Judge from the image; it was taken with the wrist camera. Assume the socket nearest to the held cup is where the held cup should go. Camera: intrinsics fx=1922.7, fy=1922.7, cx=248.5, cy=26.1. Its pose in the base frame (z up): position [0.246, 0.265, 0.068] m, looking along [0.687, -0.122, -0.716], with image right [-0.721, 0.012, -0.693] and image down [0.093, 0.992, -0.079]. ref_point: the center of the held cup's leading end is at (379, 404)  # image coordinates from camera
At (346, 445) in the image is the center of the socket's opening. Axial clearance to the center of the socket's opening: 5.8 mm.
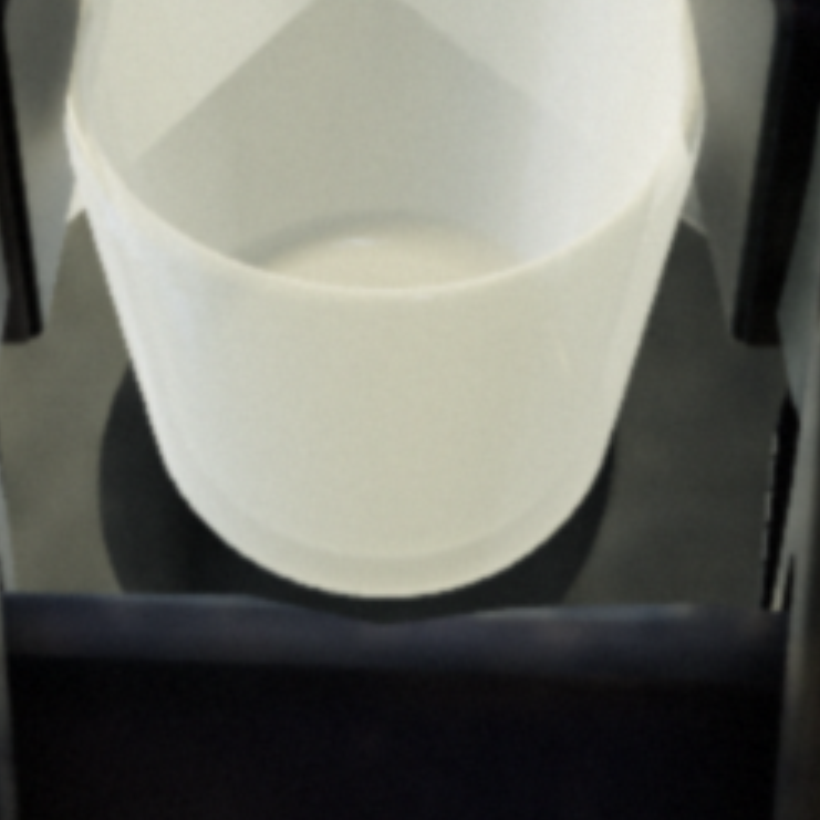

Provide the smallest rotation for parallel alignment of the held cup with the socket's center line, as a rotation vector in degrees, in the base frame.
[-13, 11, 0]
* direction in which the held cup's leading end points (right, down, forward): [0.05, 0.71, 0.71]
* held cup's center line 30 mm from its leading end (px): (380, 137)
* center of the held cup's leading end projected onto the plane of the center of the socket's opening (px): (397, 434)
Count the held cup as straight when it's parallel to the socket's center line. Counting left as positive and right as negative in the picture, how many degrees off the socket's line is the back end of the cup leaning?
-14°
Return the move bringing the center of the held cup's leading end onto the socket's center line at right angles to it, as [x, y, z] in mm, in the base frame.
[3.4, 0.9, 2.1]
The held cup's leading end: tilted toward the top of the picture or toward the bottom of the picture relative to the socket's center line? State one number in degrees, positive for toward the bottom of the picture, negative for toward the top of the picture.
10
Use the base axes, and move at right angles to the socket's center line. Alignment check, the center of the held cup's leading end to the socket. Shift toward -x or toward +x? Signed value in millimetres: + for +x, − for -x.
3.4
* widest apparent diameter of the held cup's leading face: 443 px
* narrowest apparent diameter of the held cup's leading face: 374 px
